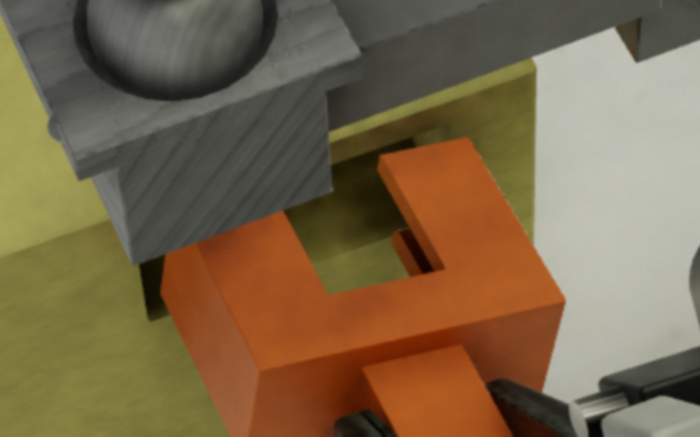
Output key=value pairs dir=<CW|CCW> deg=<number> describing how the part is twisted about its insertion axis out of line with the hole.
dir=CW deg=12

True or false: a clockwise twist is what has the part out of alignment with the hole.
True

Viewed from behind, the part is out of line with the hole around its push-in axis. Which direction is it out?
Clockwise

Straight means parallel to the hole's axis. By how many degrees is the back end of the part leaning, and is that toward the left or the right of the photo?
2°, toward the right.

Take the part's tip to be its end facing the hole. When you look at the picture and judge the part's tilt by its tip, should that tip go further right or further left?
The tip should go further right.

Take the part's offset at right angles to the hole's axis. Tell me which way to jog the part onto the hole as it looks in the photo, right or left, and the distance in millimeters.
Left, 3.0 millimeters

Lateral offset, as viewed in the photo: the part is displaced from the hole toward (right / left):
Right

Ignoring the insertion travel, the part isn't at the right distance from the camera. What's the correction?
Move it farther from the camera.

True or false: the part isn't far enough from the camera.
True

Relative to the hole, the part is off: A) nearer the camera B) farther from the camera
A

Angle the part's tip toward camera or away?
toward

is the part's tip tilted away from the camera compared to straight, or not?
yes

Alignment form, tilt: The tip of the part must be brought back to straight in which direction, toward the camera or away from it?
The tip must be brought back 5° toward the camera.
